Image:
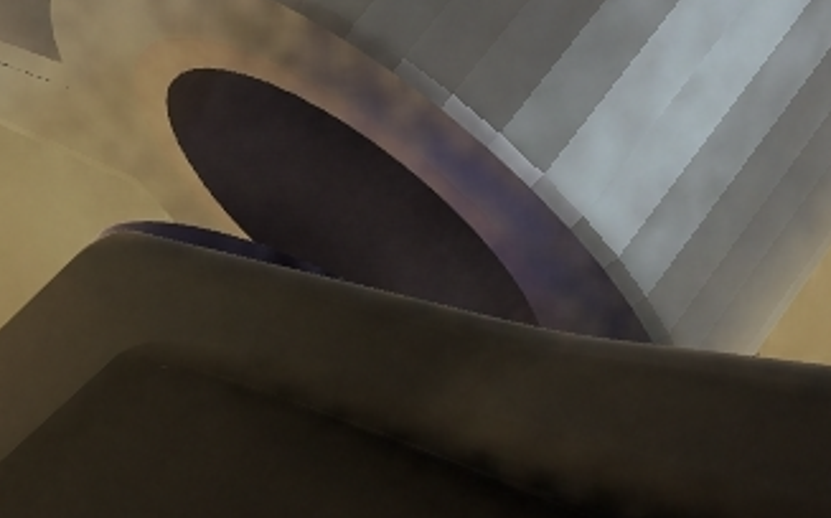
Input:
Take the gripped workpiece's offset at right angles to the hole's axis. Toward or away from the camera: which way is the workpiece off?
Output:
Away from the camera
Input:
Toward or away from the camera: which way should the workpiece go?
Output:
Toward the camera
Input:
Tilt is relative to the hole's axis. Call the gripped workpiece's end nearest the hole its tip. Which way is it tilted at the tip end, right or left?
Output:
left
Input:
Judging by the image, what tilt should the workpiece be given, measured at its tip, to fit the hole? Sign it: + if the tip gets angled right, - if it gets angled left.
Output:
15°
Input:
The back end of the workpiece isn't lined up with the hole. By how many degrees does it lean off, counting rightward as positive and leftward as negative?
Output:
+15°
